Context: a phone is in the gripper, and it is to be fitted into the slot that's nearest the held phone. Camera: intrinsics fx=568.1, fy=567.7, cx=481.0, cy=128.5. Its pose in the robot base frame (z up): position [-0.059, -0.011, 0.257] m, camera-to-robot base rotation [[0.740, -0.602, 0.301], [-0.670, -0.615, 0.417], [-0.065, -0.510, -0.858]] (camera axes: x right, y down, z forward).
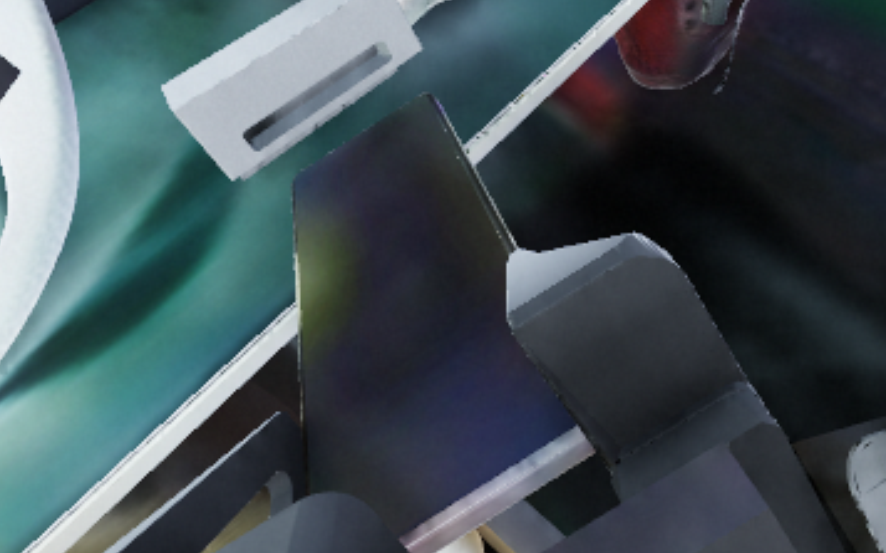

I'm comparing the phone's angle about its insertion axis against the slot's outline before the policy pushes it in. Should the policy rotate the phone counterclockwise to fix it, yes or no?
No.

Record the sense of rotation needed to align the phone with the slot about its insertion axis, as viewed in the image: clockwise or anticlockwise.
clockwise

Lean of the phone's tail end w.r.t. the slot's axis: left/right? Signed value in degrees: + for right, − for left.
-16

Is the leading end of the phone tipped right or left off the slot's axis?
right

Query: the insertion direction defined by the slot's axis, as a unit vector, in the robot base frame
[0.00, 0.87, -0.49]

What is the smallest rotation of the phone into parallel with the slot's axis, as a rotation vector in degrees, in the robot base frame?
[-2, 9, 16]

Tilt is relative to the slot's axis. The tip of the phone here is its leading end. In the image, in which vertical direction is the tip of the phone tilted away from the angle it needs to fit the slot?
Up

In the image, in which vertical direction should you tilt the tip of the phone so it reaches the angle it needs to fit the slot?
Down

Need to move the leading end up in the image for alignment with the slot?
yes

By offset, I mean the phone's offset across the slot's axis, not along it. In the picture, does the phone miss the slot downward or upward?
It misses downward in the picture.

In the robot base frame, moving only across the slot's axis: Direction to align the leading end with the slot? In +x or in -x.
-x
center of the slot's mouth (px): x=321, y=94
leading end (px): x=365, y=139
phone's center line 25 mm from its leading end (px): x=373, y=170
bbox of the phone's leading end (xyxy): [293, 89, 435, 187]
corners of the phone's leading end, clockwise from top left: x=293, y=174, x=425, y=89, x=435, y=105, x=306, y=187
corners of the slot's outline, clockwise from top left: x=240, y=133, x=382, y=38, x=393, y=58, x=255, y=153
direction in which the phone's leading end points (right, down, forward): [-0.30, -0.48, 0.82]
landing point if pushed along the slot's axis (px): x=351, y=128
